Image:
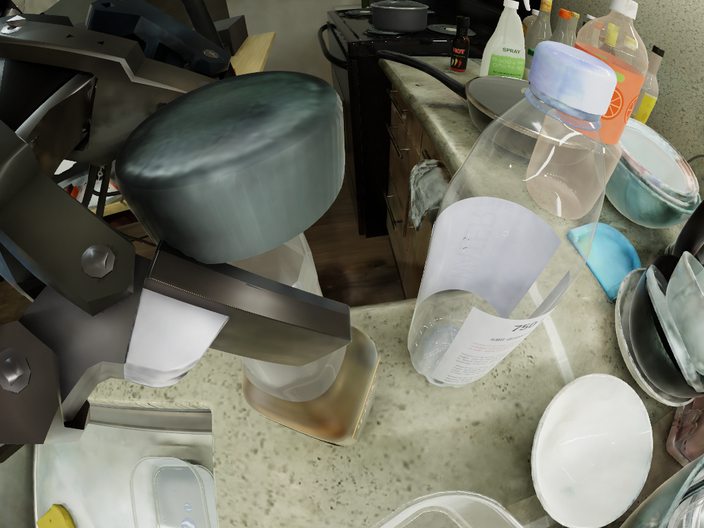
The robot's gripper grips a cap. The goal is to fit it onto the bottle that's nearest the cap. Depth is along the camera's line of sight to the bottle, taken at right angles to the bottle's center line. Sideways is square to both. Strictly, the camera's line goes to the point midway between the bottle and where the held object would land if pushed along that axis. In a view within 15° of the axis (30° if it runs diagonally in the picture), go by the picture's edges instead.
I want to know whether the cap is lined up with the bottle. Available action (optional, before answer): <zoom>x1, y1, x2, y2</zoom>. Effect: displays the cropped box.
<zoom>70, 10, 440, 380</zoom>
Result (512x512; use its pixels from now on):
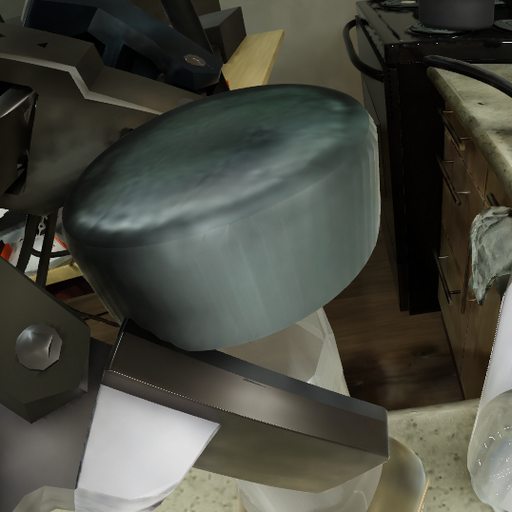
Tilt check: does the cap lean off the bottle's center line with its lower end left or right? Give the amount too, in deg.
1 degree left
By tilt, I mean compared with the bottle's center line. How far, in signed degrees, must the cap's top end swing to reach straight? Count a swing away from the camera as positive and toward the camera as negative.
+2°
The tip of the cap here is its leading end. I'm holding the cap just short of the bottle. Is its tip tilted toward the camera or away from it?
Away from the camera.
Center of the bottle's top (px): (239, 347)
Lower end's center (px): (235, 235)
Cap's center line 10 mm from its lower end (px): (215, 176)
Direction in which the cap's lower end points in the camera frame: [0.02, 0.58, 0.82]
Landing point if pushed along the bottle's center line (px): (277, 341)
